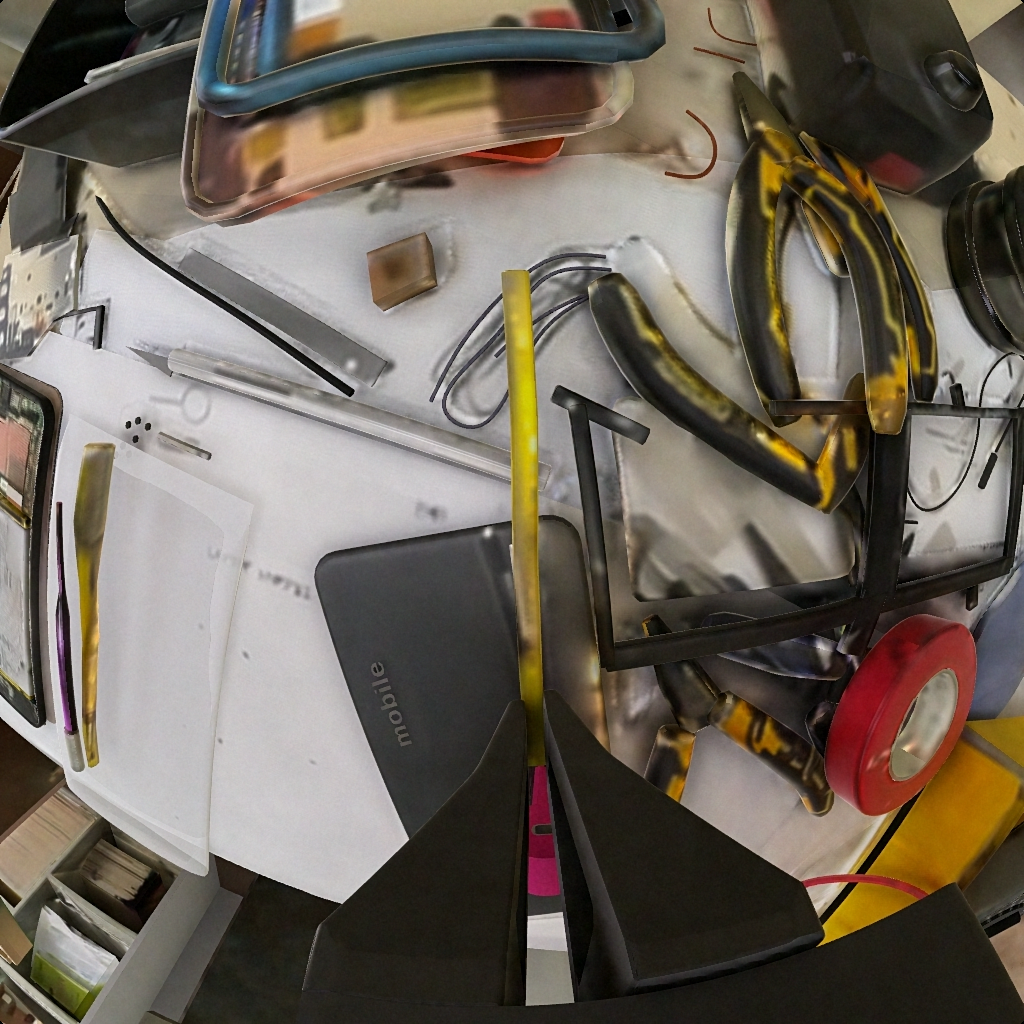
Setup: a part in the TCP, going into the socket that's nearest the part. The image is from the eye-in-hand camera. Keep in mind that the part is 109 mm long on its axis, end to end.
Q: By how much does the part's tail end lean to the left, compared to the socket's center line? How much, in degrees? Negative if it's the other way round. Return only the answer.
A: -1
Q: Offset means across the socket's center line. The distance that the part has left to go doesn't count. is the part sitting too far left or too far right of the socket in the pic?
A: too far left
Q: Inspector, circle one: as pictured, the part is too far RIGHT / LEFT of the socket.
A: Left
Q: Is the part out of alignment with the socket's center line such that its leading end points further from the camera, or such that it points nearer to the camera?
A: Further
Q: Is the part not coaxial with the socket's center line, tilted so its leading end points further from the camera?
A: Yes
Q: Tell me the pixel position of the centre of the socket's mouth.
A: (545, 829)
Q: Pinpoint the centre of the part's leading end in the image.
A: (536, 763)
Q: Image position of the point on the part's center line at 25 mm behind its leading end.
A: (533, 683)
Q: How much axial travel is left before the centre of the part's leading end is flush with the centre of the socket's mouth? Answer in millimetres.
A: 24 mm
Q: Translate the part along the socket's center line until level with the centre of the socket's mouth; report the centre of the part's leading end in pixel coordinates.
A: (540, 828)
